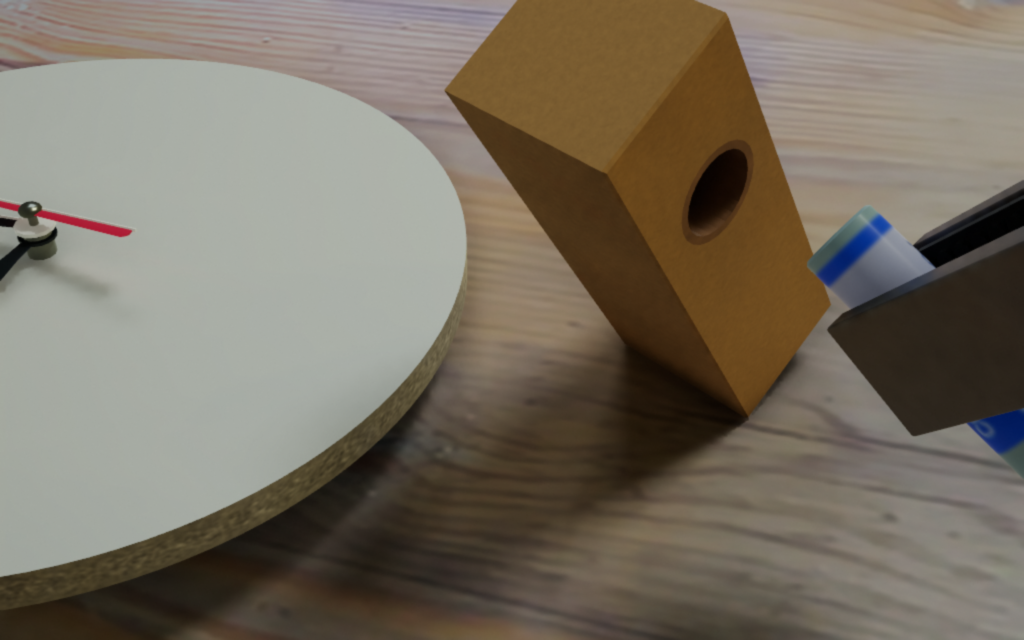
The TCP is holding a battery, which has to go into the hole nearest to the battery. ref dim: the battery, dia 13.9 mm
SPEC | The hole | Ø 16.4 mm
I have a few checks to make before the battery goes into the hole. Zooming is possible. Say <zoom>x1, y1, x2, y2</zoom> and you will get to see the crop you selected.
<zoom>580, 50, 880, 350</zoom>
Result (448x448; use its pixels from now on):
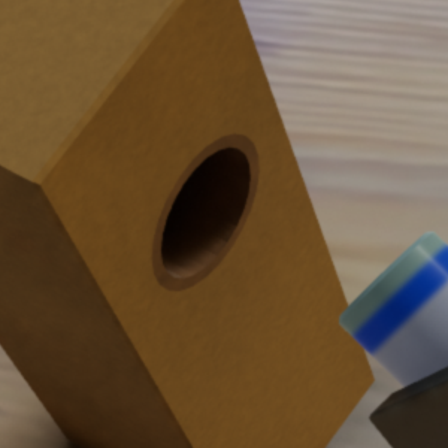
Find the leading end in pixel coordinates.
[382, 274]
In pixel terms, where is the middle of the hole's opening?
[206, 213]
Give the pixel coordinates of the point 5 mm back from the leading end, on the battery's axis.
[416, 307]
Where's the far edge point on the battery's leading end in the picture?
[389, 270]
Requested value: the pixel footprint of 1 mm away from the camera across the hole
4.1
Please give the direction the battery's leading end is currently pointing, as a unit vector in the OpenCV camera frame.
[-0.68, -0.71, 0.16]
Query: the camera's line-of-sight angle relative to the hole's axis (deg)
62 degrees
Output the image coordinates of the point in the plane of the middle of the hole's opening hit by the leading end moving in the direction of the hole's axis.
[207, 189]
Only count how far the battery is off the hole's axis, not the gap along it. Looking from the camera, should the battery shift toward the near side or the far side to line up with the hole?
Far side
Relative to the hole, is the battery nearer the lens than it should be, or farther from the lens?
Nearer
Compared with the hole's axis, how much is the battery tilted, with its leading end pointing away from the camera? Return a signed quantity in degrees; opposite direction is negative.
-21
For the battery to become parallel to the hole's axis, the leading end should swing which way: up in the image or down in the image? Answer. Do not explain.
Down
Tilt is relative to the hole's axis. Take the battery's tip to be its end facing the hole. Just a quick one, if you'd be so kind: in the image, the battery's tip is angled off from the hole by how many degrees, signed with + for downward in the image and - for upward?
-18°
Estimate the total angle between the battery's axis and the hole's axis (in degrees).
27 degrees
